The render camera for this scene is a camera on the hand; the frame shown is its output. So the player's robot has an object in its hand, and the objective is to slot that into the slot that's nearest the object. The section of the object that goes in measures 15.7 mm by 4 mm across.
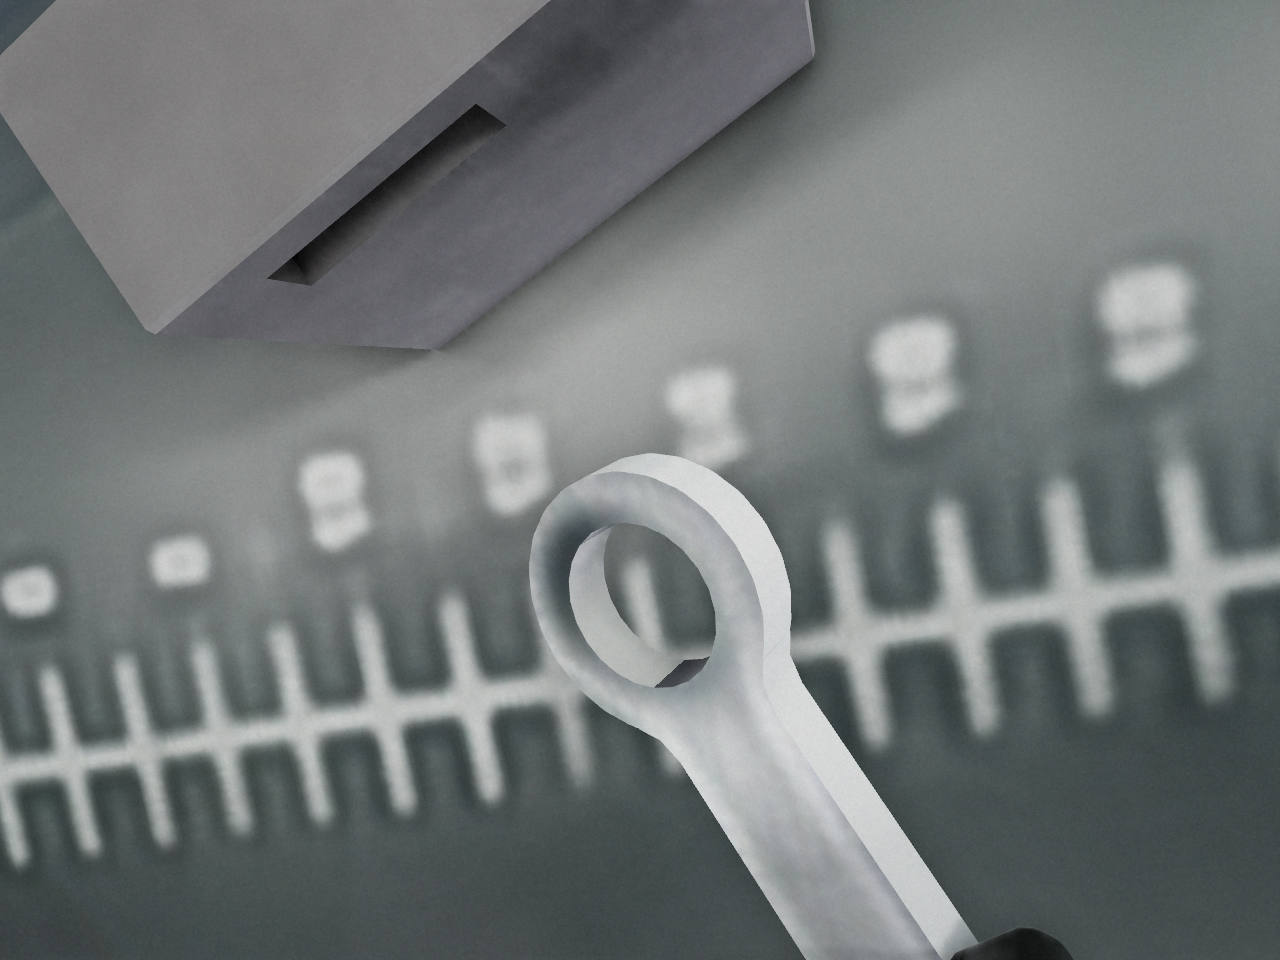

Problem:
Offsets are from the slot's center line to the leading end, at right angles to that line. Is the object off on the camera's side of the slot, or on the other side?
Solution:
the camera's side
